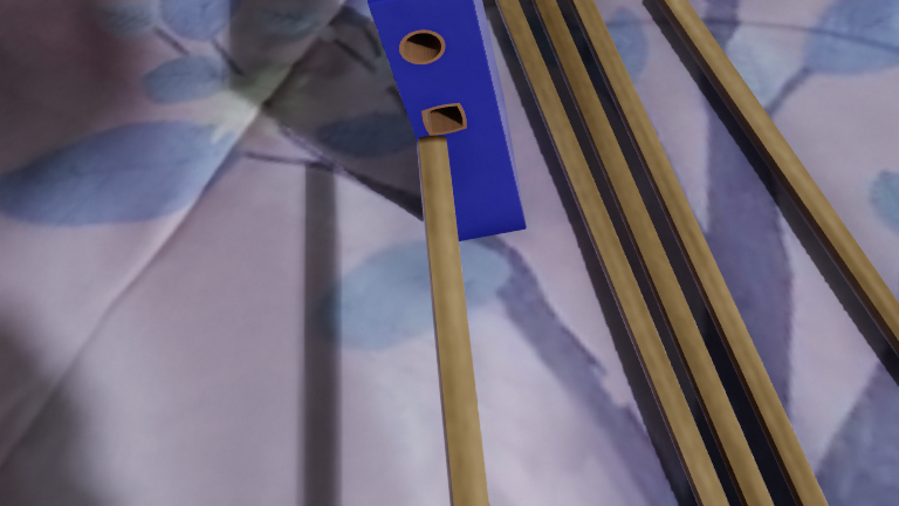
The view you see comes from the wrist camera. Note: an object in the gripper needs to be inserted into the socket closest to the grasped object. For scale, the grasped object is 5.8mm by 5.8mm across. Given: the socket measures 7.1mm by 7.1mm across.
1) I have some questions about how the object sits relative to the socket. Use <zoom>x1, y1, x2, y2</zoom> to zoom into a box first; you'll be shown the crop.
<zoom>320, 30, 560, 270</zoom>
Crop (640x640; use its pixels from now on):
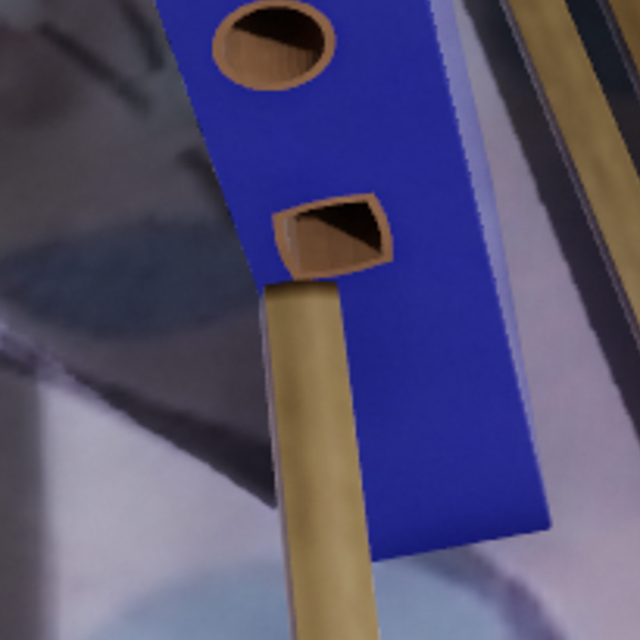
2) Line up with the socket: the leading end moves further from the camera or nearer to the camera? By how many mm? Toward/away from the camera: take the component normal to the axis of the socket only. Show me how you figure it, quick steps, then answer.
Leading end at (299, 299), socket at (333, 237)
Gap along the axis ≈ 8.9 mm
Pushed straight in, it lands at (289, 209)
Its miss has a component of 33.0 px nearer to the camera
Scale that way ≈ 9.06 px/mm
Offset = 33.0 / 9.06 = 3.6 mm
Answer: 3.6 mm further
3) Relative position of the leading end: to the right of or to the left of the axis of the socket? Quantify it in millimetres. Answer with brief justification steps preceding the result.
Leading end at (299, 299), socket at (333, 237)
Gap along the axis ≈ 8.9 mm
Pushed straight in, it lands at (289, 209)
Its miss has a component of 40.8 px to the left
Scale that way ≈ 13.26 px/mm
Offset = 40.8 / 13.26 = 3.1 mm
Answer: 3.1 mm left
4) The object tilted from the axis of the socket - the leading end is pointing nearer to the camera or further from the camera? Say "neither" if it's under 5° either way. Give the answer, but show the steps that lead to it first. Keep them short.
Leading end at (299, 299)
20 mm back along its center line: (322, 517)
If it were straight, that would be at (323, 521)
The difference has a component of 4.5 px nearer to the camera
At about 8.58 px/mm, that's 4.5 / 8.58 = 0.5 mm
Its tail end leans asin(0.5 / 20) = 1° that way, so its leading end points further from the camera
Answer: neither
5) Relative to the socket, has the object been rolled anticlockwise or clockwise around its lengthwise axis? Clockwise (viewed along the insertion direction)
clockwise
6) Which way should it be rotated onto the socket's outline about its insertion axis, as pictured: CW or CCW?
CCW
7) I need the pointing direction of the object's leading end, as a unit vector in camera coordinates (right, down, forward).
[-0.09, -0.81, 0.58]
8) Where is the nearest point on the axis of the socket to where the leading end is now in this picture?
(344, 327)
